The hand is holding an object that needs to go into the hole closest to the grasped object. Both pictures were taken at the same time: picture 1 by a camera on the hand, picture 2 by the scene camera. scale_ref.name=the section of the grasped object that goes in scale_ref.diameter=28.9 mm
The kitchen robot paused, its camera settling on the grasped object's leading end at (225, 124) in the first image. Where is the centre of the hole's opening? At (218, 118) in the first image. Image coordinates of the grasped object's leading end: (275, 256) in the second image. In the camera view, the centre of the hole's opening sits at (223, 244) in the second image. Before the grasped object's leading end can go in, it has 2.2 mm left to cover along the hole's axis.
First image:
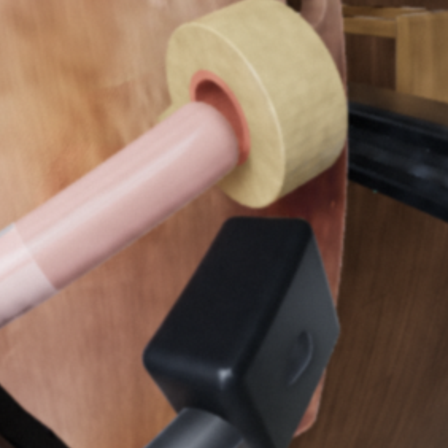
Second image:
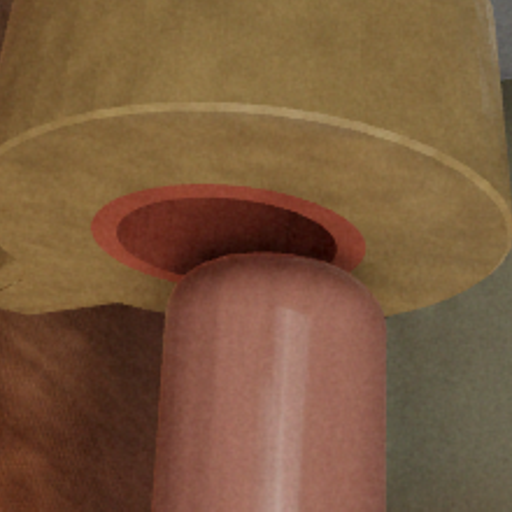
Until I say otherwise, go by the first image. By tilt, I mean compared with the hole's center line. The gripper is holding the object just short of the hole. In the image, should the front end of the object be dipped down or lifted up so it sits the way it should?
down

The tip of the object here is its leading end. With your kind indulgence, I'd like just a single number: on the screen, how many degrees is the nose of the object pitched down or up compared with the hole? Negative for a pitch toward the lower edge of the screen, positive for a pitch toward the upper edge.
+10°

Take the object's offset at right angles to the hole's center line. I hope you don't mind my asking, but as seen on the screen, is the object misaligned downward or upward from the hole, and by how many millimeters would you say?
Downward, 3.2 mm

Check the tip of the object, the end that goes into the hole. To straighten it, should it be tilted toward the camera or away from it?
Away from it

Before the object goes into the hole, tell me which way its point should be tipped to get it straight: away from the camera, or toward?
Away

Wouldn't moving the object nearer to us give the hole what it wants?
No

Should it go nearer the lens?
No

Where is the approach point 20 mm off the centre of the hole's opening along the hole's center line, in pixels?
(174, 139)

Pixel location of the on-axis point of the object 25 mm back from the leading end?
(171, 164)

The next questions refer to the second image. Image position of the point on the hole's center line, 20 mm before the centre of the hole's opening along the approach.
(213, 383)

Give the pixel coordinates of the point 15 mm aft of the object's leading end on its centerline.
(270, 367)

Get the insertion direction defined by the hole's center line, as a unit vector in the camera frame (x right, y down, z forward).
[0.15, -0.89, 0.44]

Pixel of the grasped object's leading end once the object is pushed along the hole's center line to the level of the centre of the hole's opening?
(275, 241)

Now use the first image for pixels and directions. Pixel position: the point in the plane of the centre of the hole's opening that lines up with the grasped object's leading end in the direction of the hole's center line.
(229, 122)
